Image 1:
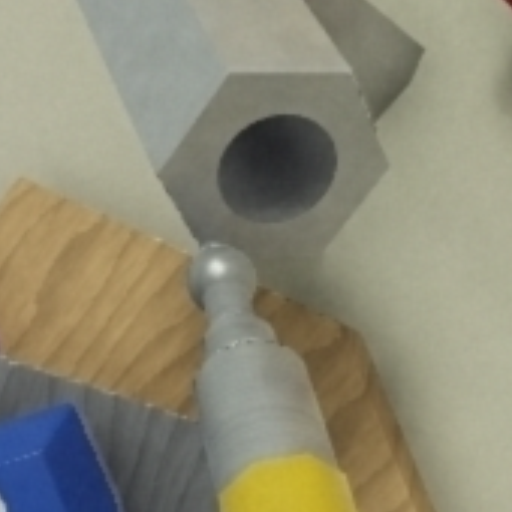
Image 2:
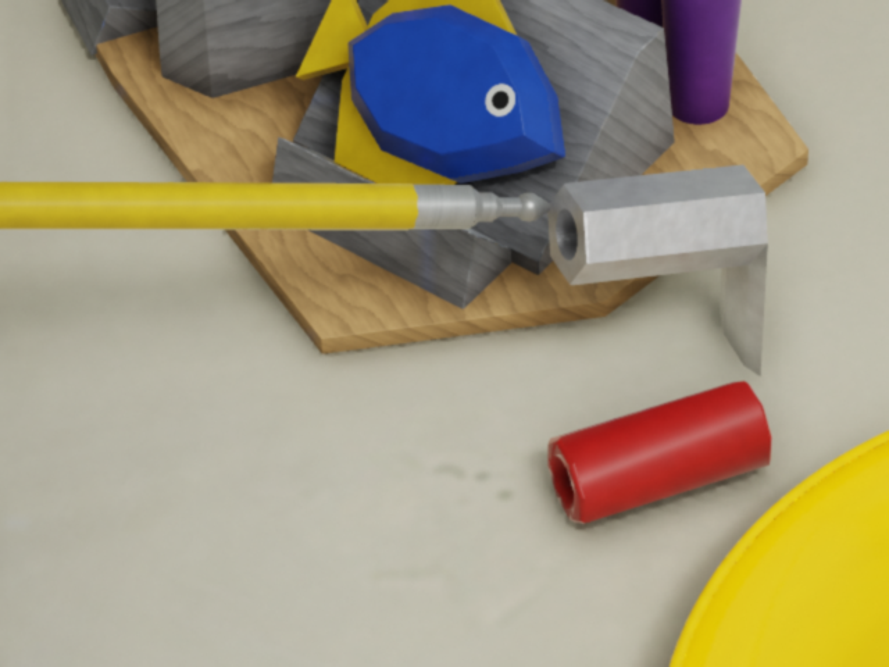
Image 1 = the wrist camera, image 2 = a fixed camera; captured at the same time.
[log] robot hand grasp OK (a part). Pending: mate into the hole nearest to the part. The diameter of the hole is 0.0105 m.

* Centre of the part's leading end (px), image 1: (212, 248)
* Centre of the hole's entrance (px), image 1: (278, 170)
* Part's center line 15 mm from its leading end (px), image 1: (244, 362)
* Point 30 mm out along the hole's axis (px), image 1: (405, 396)
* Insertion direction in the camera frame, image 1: [-0.38, -0.67, 0.64]
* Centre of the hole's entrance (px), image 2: (566, 234)
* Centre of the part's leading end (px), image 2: (549, 207)
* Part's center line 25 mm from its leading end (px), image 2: (434, 206)
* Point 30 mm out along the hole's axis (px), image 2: (430, 249)
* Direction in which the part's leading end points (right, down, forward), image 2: [0.94, -0.01, 0.35]
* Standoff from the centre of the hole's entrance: 0.03 cm
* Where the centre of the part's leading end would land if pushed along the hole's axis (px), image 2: (550, 207)
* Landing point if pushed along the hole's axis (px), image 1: (211, 246)
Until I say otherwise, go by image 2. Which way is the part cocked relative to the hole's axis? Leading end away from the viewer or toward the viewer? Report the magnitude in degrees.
Toward, 1.5°
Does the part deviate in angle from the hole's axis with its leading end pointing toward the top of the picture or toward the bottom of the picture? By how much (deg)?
Down, 5.8°
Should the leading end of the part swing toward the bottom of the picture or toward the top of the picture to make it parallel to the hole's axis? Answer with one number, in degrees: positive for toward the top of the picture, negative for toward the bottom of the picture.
5.8
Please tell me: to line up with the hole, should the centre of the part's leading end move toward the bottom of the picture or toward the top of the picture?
Down
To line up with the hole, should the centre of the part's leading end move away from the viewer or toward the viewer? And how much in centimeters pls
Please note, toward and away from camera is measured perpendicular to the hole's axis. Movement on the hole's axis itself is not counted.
Toward, 0.67 cm
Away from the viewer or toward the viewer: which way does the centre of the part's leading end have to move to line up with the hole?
Toward
